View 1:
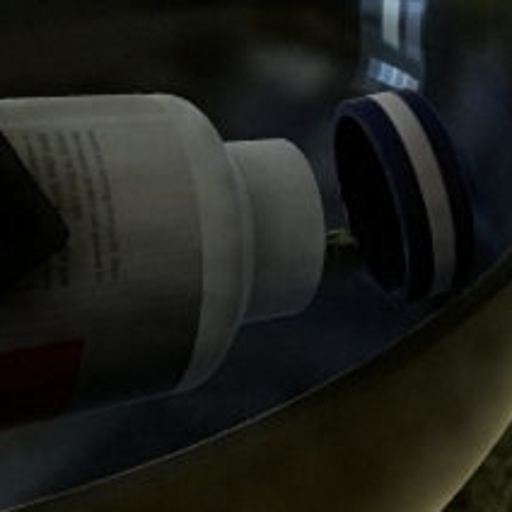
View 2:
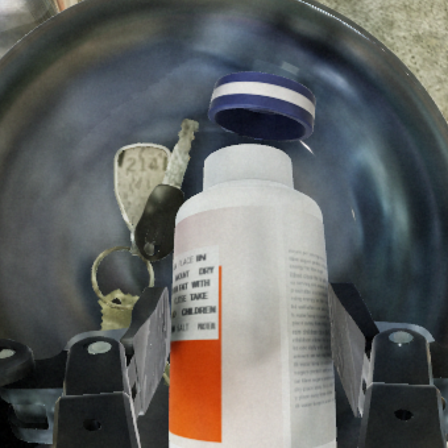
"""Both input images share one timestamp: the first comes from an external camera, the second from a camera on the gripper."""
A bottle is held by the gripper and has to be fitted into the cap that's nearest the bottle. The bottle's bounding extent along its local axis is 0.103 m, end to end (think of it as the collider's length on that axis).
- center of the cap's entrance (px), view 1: (368, 205)
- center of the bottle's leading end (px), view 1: (282, 226)
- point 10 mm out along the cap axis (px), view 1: (317, 221)
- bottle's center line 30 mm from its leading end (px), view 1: (115, 247)
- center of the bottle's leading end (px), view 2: (247, 166)
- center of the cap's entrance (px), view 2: (259, 125)
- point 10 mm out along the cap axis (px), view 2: (255, 151)
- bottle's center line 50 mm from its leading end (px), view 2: (250, 305)
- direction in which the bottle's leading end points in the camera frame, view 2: [-0.01, -0.85, 0.53]
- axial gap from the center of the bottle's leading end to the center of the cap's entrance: 15.9 mm
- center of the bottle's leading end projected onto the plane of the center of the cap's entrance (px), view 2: (255, 124)
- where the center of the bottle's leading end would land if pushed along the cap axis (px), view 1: (364, 200)
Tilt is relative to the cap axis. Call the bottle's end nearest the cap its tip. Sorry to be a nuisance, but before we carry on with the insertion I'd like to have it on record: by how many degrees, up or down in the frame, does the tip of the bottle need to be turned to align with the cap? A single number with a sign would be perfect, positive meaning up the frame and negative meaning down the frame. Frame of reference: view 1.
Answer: +9°
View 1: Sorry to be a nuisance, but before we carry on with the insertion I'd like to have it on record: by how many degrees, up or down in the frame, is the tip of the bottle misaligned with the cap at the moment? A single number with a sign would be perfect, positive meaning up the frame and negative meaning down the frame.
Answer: -9°
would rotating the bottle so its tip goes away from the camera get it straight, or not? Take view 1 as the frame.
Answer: no
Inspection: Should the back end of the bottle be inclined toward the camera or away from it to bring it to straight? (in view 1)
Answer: The back end should be inclined 16° away from the camera.
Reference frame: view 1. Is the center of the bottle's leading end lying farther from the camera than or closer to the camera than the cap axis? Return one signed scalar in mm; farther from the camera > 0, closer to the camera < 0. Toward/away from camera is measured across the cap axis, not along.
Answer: 1.5
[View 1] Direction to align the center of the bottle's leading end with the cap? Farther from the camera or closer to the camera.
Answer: closer
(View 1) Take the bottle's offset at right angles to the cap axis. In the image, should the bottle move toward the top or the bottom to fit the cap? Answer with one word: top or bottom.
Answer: bottom
